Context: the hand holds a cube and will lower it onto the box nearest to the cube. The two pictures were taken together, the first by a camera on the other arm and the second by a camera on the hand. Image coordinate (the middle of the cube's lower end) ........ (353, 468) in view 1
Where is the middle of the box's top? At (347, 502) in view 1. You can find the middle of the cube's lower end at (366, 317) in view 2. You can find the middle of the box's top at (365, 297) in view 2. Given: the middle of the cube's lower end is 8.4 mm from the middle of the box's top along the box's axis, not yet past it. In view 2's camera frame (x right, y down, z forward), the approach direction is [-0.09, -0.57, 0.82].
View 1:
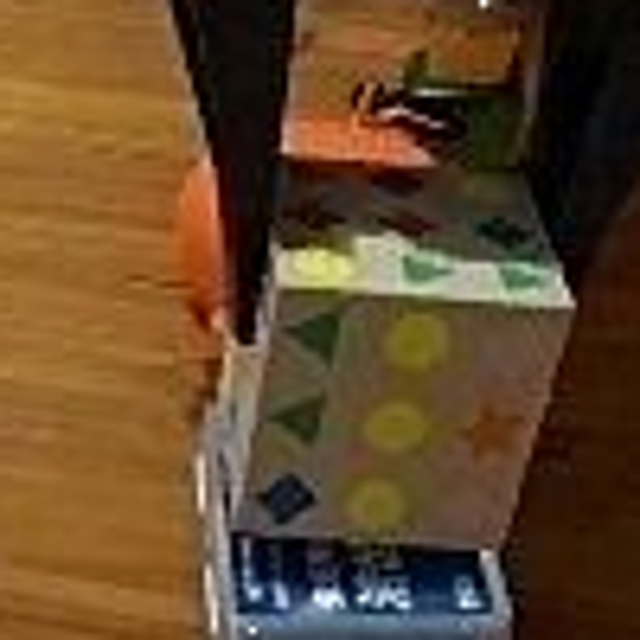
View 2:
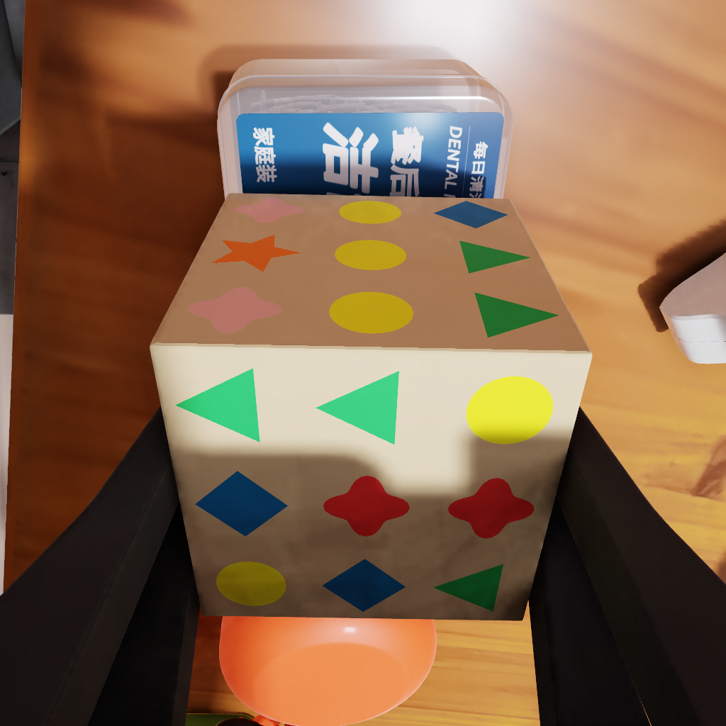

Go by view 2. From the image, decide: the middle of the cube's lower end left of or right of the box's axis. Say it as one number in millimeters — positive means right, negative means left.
-0.6
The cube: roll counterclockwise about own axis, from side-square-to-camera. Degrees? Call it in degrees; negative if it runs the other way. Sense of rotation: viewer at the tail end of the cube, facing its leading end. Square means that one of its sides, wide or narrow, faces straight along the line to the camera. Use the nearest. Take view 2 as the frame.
-1
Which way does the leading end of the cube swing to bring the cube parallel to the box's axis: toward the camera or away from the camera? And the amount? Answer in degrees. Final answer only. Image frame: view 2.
2° toward
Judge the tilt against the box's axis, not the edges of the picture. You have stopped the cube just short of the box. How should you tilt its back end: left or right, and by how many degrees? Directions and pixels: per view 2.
Right, 5°
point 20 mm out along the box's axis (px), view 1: (356, 421)
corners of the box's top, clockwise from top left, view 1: (201, 396), (451, 394), (519, 627), (225, 630)
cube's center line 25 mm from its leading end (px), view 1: (377, 363)
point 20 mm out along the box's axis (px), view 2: (374, 345)
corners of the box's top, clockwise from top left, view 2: (211, 89), (521, 87), (469, 438), (252, 449)
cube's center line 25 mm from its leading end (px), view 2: (366, 385)
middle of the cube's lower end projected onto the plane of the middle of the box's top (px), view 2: (363, 299)
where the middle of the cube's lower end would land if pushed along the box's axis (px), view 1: (349, 501)
